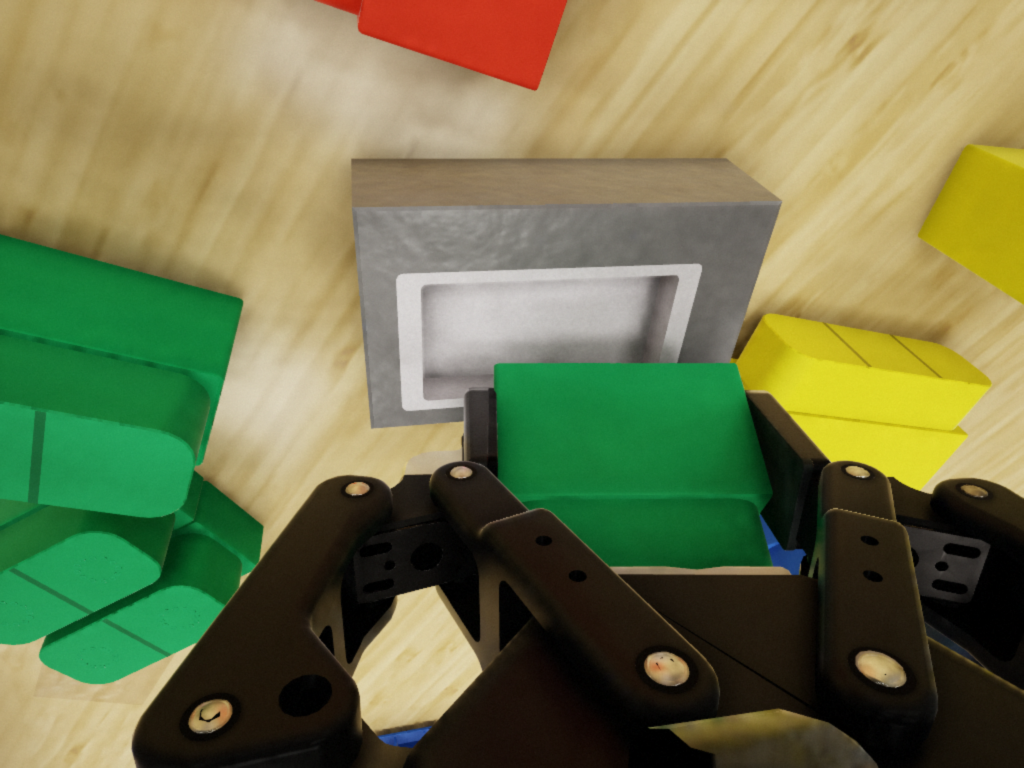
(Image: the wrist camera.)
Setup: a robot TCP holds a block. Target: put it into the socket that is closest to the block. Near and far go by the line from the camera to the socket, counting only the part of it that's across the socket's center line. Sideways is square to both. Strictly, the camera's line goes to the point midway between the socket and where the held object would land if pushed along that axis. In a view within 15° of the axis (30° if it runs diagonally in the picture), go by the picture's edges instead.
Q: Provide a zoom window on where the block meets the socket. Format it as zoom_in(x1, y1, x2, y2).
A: zoom_in(400, 130, 930, 660)
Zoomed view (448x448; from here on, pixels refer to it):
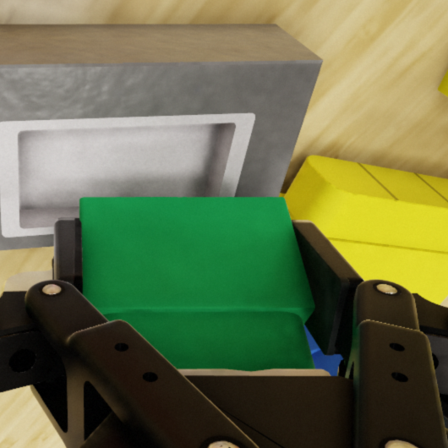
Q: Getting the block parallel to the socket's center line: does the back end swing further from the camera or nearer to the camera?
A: Nearer
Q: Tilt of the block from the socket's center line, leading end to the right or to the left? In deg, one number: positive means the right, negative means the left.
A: 15
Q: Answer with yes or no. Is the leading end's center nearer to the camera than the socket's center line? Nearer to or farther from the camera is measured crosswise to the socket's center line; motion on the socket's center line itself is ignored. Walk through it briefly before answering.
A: Leading end at (175, 226), socket at (125, 177)
Gap along the axis ≈ 11.1 mm
Pushed straight in, it lands at (165, 206)
Its miss has a component of 43.7 px further from the camera
Scale that way ≈ 2.35 px/mm
Offset = 43.7 / 2.35 = 18.6 mm
Final answer: No
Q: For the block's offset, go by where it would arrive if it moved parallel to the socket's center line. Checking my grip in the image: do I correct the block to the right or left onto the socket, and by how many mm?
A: Left, 7.9 mm
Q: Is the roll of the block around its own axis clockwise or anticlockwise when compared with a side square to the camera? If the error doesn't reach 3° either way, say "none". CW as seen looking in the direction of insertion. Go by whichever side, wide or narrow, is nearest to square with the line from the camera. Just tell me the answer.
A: Clockwise
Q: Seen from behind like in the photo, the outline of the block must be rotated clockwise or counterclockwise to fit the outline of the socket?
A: clockwise
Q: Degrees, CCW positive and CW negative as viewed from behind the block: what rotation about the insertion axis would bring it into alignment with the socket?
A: -4°
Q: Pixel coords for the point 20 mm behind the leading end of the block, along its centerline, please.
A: (183, 280)
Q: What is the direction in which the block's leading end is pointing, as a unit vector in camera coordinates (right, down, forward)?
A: [-0.02, -0.80, 0.60]
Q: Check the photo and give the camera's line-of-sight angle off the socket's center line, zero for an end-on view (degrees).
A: 37°
